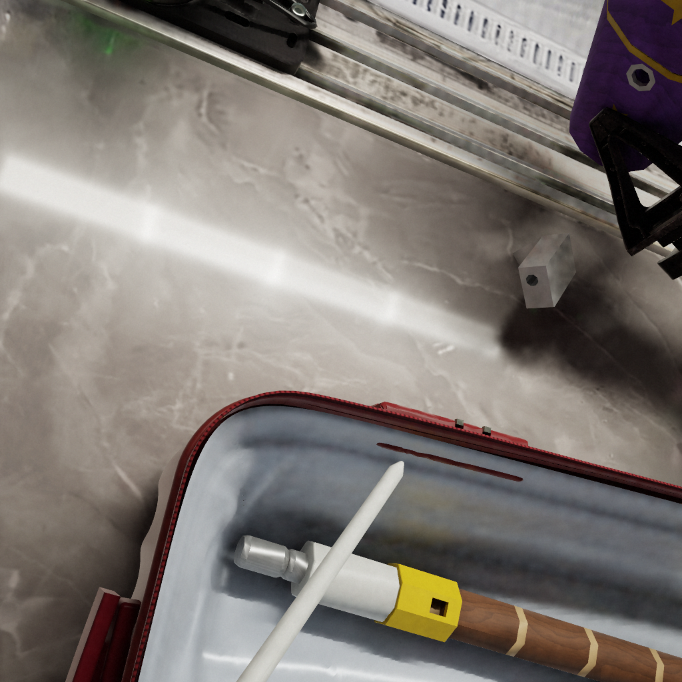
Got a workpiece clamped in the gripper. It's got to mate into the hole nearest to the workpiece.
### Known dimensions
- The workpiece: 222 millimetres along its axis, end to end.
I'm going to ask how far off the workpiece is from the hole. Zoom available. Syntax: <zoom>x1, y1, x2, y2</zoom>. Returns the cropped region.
<zoom>272, 170, 682, 580</zoom>
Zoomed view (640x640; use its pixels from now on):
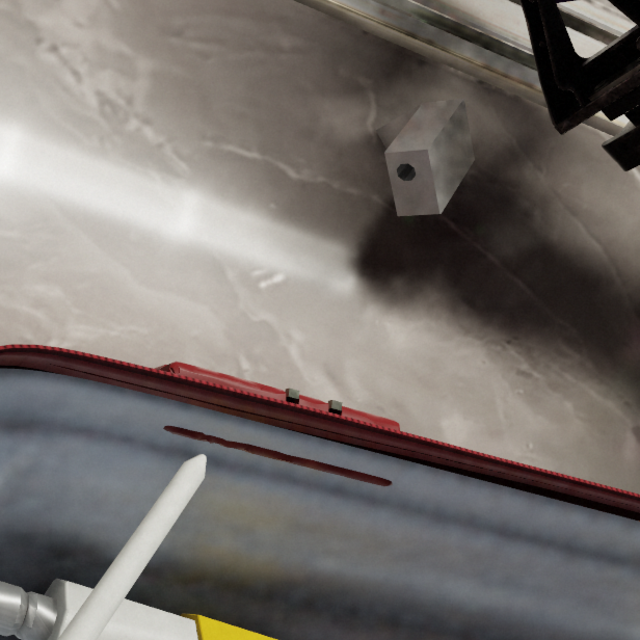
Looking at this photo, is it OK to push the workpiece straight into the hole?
No. Tilt the workpiece's tail end 5° left and 10° down in the image, pivoting on its leading end. Move the workpiece 3.0 mm left and 5.7 mm down in the image. Then guide it straight in.
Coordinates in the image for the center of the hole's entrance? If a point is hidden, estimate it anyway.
(406, 172)
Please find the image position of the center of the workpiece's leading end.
(202, 457)
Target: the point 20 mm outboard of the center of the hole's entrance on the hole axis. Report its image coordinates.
(389, 195)
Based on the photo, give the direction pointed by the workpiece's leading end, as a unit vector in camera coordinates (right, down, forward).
[0.40, -0.34, 0.85]
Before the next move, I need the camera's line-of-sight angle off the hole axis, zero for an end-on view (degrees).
29
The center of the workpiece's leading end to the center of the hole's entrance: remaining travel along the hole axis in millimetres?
183.5 mm
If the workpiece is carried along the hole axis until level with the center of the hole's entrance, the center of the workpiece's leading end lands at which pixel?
(416, 160)
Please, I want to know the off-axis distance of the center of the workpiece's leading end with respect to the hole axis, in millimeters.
6.4
